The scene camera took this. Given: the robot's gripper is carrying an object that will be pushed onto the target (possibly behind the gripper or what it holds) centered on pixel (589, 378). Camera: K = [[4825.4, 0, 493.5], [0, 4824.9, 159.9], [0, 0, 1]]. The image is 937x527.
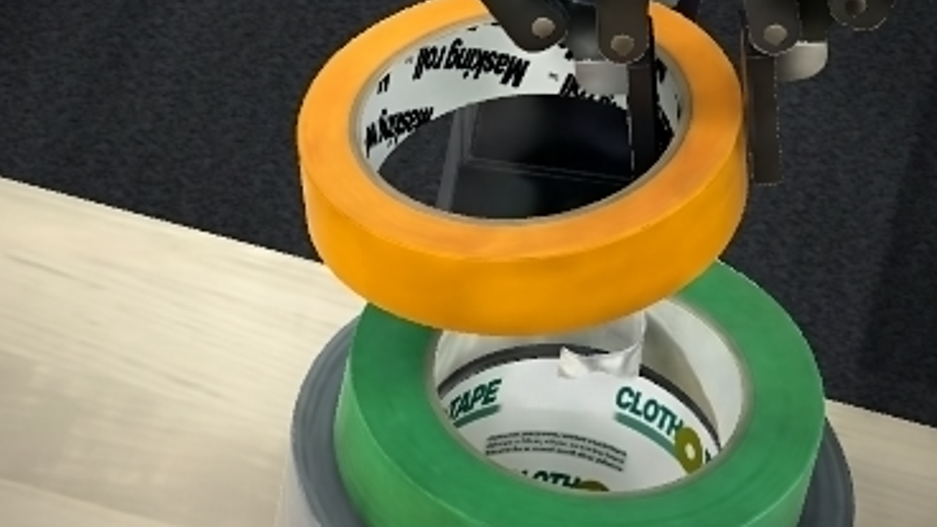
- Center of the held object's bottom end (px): [527, 193]
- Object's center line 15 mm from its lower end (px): [522, 144]
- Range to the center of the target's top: 116.2 cm
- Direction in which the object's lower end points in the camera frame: [0.08, 0.78, 0.62]
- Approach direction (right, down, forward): [-0.15, 0.74, 0.65]
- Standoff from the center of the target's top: 33.8 mm
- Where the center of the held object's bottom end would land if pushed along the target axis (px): [505, 295]
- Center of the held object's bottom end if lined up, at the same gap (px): [612, 276]
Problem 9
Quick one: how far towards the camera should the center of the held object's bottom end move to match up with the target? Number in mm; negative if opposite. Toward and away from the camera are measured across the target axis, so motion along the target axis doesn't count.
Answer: 22.7
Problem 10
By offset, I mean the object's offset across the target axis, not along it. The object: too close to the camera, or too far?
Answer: Too far
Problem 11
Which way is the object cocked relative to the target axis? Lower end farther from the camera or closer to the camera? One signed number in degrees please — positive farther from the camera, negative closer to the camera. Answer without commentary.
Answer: -1
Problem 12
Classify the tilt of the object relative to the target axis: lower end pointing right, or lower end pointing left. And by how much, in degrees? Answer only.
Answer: 13° right
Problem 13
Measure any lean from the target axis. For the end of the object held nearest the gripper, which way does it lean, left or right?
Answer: left
